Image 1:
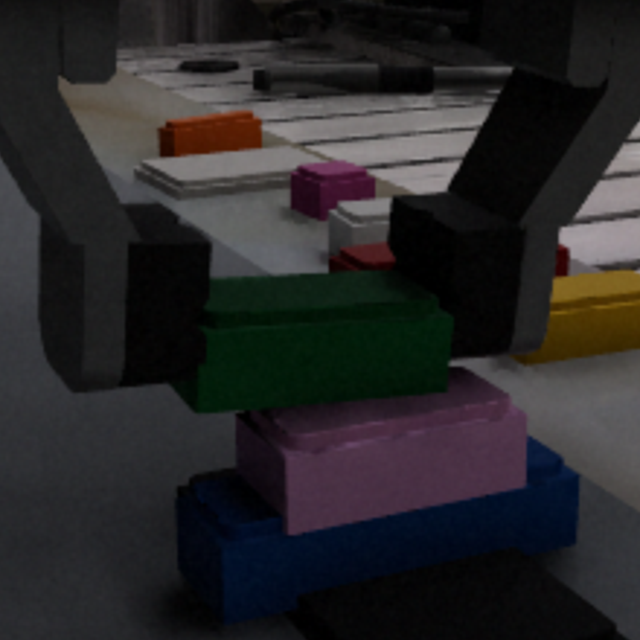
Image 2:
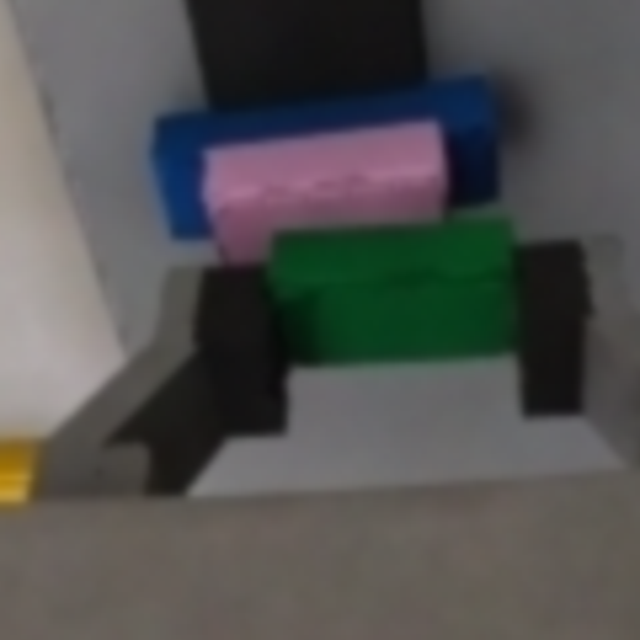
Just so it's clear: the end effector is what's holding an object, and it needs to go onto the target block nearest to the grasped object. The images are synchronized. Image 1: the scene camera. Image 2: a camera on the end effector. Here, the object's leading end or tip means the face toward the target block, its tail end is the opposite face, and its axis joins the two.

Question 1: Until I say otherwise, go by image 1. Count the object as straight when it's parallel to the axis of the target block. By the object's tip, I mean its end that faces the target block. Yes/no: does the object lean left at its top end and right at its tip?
no
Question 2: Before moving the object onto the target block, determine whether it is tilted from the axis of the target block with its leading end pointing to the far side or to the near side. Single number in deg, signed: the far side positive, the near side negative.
0
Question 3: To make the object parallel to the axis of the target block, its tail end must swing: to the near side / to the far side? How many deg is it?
0°
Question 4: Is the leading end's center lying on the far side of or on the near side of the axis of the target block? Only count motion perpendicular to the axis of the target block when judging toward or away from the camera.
Far side
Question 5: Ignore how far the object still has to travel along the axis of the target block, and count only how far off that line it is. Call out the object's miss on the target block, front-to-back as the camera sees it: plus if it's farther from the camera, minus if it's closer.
+2 mm
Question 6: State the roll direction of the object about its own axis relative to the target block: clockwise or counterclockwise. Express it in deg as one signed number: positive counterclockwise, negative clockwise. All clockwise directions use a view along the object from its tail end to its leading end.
-2
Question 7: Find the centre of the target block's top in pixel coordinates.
(381, 398)
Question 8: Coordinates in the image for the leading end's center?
(301, 380)
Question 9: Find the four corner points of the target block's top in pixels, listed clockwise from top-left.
(245, 398), (462, 363), (518, 398), (290, 437)
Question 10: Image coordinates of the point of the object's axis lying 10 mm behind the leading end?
(306, 302)
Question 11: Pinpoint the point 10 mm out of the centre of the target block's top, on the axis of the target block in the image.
(382, 319)
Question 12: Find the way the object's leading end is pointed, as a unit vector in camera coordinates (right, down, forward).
[-0.08, 0.94, 0.32]
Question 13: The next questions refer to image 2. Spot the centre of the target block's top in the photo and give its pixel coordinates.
(332, 234)
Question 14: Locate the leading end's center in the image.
(395, 268)
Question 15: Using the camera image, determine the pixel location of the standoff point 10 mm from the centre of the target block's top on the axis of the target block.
(335, 285)
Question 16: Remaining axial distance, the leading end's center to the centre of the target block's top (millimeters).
1 mm
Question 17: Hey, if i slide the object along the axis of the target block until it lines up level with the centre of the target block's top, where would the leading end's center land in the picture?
(394, 261)
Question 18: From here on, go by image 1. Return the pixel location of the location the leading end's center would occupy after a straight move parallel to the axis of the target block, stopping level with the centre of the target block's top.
(301, 391)
